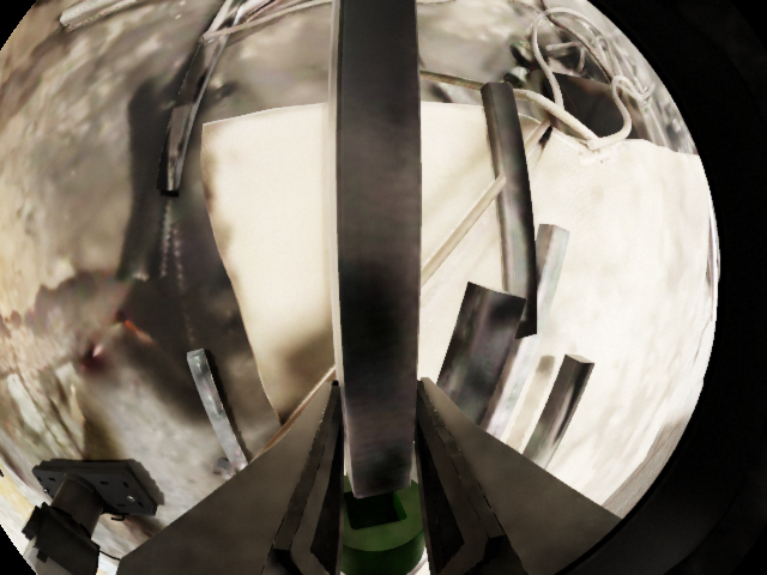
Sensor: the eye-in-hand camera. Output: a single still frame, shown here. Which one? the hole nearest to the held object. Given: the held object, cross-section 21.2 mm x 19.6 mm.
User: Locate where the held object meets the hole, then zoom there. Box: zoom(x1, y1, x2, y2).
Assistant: zoom(220, 255, 540, 575)
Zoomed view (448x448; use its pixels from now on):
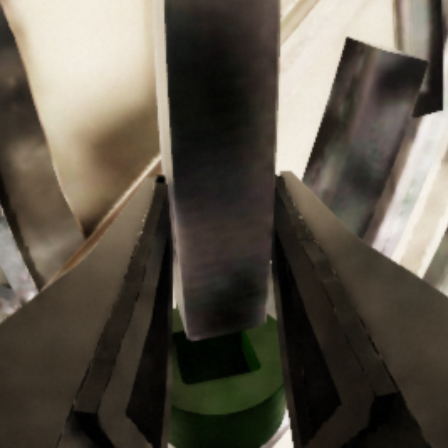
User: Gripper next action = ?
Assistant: Move the held object 0.18 cm to the left and 0.47 cm toward the viewer. Then slide it straight in.
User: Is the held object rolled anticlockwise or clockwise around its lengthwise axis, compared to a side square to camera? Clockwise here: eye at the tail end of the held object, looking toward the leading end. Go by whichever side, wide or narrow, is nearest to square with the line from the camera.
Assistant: Anticlockwise
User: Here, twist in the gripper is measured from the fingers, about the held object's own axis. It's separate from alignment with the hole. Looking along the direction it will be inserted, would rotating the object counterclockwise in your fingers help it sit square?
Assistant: No
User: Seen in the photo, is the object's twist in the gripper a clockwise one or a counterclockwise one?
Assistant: It's a counterclockwise twist.
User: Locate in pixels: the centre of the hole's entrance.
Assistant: [214, 351]
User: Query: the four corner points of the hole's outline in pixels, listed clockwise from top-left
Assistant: [170, 332], [241, 319], [262, 369], [183, 385]
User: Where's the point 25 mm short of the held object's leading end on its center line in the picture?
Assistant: [216, 241]
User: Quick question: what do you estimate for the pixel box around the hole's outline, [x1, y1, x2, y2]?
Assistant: [170, 319, 262, 385]
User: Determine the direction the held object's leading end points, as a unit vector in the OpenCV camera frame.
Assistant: [0.01, 0.97, 0.24]
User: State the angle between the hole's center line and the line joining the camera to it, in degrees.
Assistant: 37
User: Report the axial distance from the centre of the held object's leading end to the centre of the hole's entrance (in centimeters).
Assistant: 1.45
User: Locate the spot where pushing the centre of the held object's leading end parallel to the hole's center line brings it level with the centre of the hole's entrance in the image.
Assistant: [219, 339]
